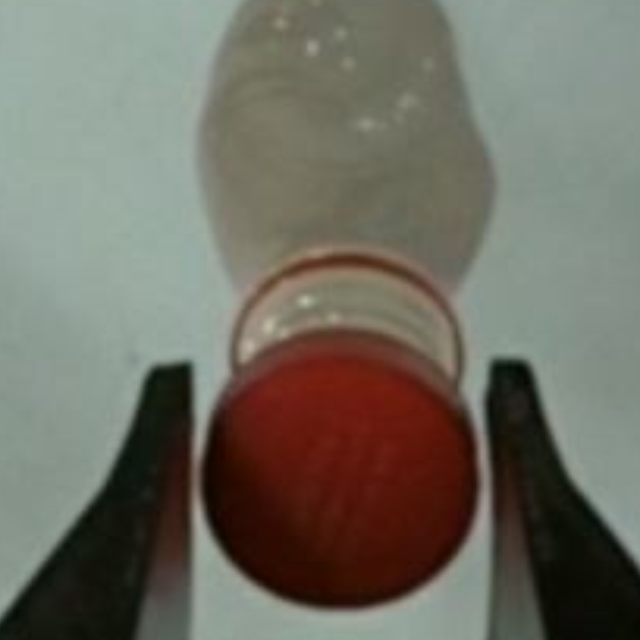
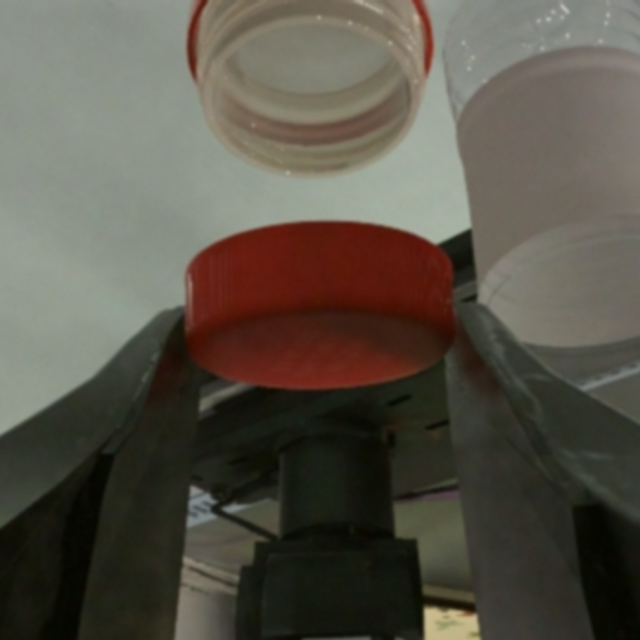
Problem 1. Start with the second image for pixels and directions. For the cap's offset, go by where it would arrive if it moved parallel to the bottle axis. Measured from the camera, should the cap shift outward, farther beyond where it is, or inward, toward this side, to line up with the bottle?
Inward

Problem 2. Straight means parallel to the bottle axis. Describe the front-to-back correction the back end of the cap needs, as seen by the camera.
Leaning toward the camera

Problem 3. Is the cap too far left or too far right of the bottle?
right

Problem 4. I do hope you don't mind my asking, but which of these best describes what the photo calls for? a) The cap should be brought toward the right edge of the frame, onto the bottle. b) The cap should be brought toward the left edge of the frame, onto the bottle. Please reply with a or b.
b

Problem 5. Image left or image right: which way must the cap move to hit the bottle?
Image left
